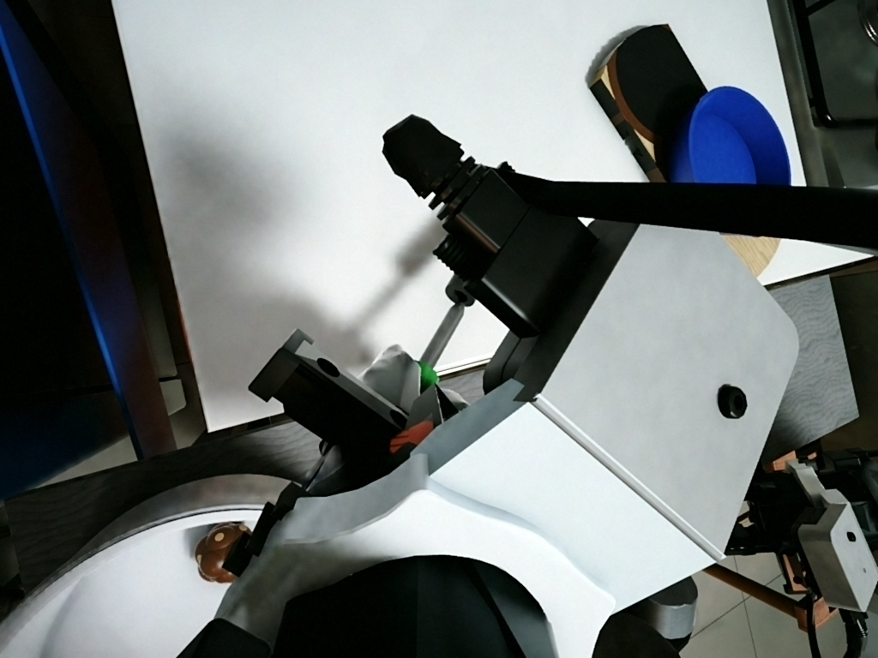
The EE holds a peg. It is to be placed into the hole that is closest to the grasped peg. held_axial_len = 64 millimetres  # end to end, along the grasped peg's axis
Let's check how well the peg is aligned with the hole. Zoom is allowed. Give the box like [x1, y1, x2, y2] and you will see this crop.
[420, 270, 520, 370]
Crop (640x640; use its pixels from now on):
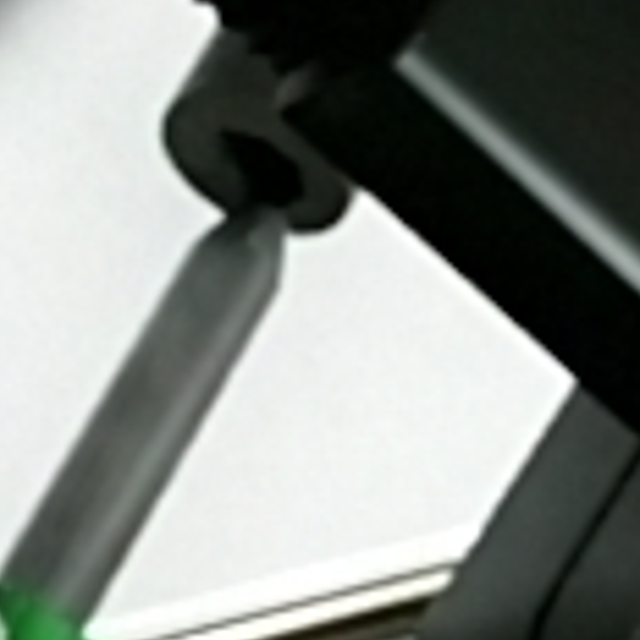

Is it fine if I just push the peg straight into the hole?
No. Move the peg 2 mm left and 2 mm towards the camera. Then guide it straight in.

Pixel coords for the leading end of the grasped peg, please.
(265, 215)

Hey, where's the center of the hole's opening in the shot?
(252, 168)

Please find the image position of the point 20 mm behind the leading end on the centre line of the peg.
(142, 425)

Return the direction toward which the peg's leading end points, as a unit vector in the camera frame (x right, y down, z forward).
[0.45, -0.77, 0.45]

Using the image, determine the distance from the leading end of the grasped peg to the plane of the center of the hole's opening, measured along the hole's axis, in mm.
2

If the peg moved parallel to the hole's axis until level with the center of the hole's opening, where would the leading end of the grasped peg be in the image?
(275, 196)
